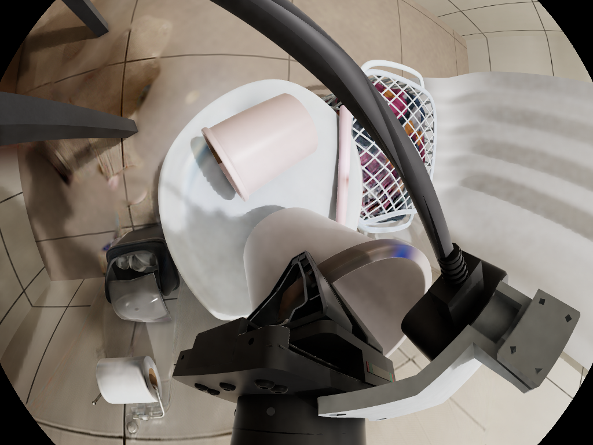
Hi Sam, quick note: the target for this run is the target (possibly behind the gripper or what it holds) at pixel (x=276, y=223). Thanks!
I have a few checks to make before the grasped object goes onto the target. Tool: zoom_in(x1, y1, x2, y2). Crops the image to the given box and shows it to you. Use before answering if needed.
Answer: zoom_in(110, 60, 400, 350)
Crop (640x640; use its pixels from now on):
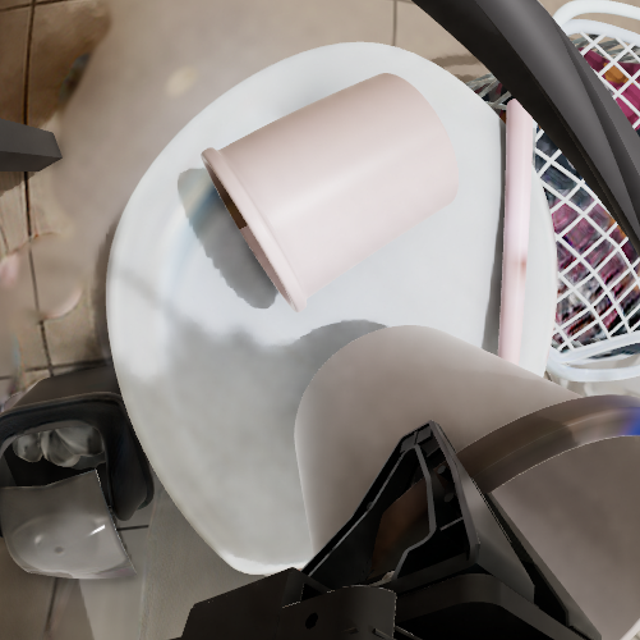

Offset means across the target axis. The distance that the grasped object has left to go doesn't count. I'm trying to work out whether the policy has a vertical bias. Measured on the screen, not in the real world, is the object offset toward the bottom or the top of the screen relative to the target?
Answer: Bottom

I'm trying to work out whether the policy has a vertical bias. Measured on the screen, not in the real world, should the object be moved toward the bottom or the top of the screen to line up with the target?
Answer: Top

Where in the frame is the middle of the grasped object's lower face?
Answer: [397, 425]

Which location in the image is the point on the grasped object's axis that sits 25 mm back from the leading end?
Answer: [411, 443]

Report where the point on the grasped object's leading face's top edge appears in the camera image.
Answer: [396, 325]

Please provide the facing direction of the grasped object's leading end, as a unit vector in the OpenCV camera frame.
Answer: [-0.37, -0.35, 0.86]

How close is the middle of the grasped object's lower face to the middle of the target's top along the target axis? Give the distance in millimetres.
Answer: 66.6 mm

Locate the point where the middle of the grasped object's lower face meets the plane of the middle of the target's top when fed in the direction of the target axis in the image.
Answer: [366, 386]

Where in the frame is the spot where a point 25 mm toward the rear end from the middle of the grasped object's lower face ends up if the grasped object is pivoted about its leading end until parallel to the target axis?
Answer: [412, 443]
